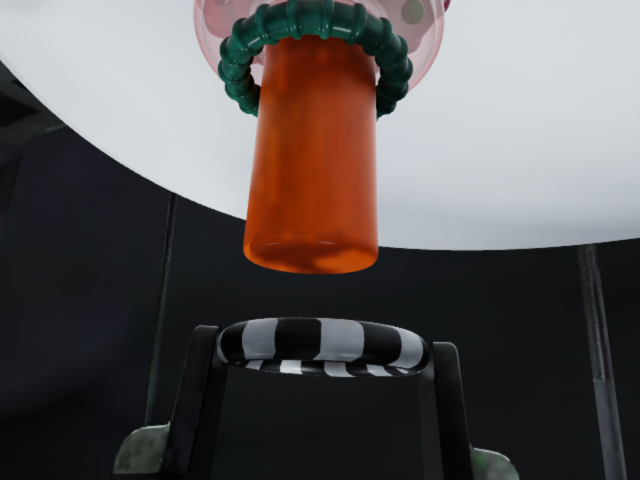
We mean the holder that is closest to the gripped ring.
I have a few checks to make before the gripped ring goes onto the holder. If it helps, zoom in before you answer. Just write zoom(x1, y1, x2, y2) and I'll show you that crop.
zoom(160, 150, 490, 480)
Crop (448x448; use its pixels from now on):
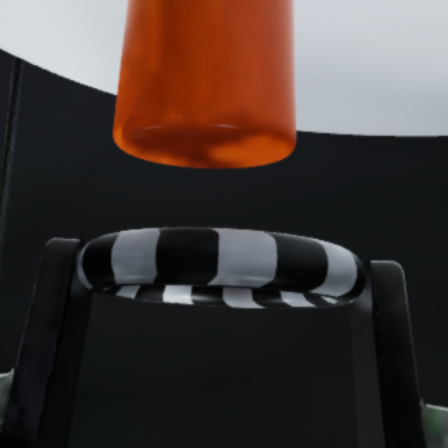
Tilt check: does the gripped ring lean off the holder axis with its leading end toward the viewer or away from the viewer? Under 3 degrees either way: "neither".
Away
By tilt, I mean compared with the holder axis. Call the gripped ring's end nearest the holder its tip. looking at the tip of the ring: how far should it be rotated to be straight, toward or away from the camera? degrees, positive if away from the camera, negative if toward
-4.5°
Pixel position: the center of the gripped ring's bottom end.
(223, 249)
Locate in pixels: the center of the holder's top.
(204, 153)
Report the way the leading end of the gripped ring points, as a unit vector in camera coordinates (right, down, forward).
[0.06, -0.93, 0.35]
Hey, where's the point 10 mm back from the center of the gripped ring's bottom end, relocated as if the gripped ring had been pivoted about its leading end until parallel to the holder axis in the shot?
(221, 297)
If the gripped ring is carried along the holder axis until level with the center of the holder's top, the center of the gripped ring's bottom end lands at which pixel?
(226, 158)
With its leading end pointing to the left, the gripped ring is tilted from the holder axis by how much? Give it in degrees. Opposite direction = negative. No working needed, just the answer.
-1.0
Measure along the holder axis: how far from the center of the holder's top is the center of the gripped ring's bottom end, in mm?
20.4 mm
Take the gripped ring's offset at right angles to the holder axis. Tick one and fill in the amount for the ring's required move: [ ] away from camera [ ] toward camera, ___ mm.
Toward camera, 3.3 mm
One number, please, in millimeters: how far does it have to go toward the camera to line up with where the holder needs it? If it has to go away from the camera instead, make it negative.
+3.3 mm
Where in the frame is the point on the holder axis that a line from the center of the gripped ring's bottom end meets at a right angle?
(199, 247)
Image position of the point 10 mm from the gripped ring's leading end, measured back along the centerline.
(220, 297)
